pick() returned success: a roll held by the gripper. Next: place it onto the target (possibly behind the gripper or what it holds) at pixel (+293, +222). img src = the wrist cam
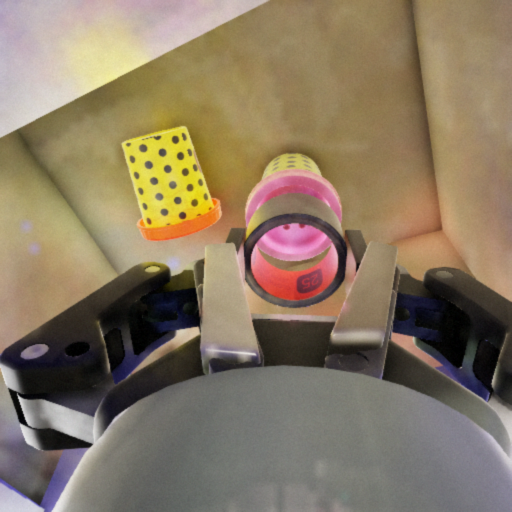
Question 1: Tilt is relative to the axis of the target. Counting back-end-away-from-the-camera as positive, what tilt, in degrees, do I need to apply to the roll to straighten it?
5.3 degrees
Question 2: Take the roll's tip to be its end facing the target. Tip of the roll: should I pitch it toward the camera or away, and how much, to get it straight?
Toward, 5.3°
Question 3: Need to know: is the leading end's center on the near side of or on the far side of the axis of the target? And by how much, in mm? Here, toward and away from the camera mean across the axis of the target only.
near side, 0.8 mm
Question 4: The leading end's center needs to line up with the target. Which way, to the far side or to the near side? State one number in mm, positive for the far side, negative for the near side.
0.8
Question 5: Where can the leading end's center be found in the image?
(293, 237)
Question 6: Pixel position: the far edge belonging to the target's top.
(294, 261)
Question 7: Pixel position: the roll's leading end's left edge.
(246, 239)
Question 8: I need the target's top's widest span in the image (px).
96 px
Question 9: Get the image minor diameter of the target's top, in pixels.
84 px
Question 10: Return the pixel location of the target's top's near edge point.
(291, 176)
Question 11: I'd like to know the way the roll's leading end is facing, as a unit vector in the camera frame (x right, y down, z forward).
[0.08, -0.46, 0.88]
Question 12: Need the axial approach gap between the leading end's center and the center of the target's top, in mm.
17.7 mm
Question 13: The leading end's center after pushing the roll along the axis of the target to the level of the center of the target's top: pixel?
(293, 220)
